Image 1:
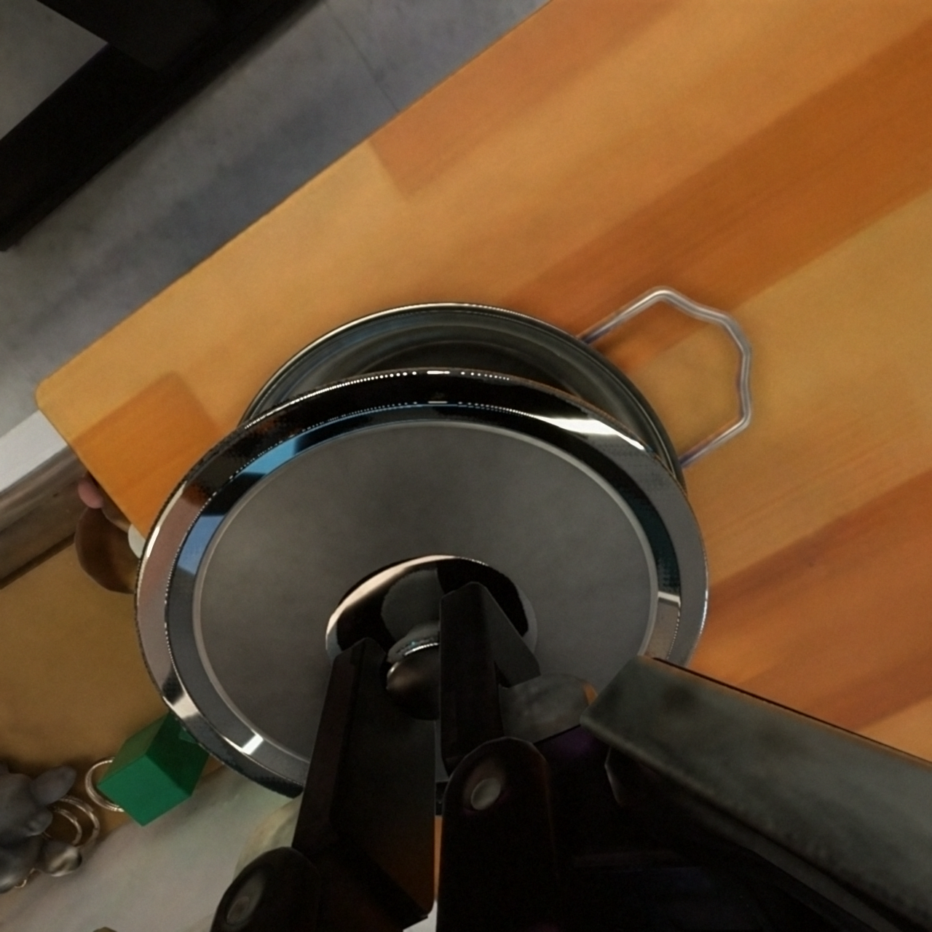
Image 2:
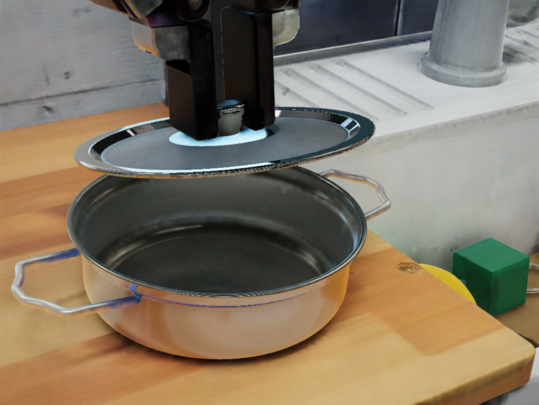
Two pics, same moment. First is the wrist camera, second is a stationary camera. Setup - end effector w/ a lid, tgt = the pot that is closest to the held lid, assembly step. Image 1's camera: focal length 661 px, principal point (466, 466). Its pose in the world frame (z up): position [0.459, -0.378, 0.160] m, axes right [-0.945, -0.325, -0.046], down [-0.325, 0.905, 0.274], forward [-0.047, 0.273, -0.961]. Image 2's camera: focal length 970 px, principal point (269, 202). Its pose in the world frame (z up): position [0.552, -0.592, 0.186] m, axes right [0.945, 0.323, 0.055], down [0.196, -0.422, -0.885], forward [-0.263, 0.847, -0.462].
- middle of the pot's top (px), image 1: (449, 546)
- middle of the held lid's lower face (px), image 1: (432, 626)
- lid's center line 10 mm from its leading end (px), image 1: (435, 667)
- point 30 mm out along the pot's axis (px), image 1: (436, 616)
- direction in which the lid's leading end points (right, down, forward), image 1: [-0.09, -0.47, 0.88]
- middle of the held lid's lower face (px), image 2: (225, 144)
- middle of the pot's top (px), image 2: (218, 214)
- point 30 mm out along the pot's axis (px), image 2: (221, 132)
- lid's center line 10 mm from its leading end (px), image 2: (222, 114)
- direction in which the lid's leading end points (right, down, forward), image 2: [0.08, 0.96, 0.27]
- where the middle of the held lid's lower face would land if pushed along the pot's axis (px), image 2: (223, 206)
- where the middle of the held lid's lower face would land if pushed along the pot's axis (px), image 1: (442, 571)
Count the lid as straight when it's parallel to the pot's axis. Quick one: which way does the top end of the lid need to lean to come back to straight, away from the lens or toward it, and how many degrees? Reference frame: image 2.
Toward the lens, 12°
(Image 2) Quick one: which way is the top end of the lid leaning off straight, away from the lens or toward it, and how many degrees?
Away from the lens, 12°
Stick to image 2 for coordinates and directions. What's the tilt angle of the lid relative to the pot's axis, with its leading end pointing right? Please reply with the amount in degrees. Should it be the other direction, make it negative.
+7
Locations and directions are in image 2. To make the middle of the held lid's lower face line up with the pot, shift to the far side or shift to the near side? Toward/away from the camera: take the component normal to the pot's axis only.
near side
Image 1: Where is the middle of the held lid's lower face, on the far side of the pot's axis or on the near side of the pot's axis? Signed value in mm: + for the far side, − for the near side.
+5.8
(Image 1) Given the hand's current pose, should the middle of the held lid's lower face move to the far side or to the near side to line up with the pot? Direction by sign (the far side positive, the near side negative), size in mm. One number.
-5.8
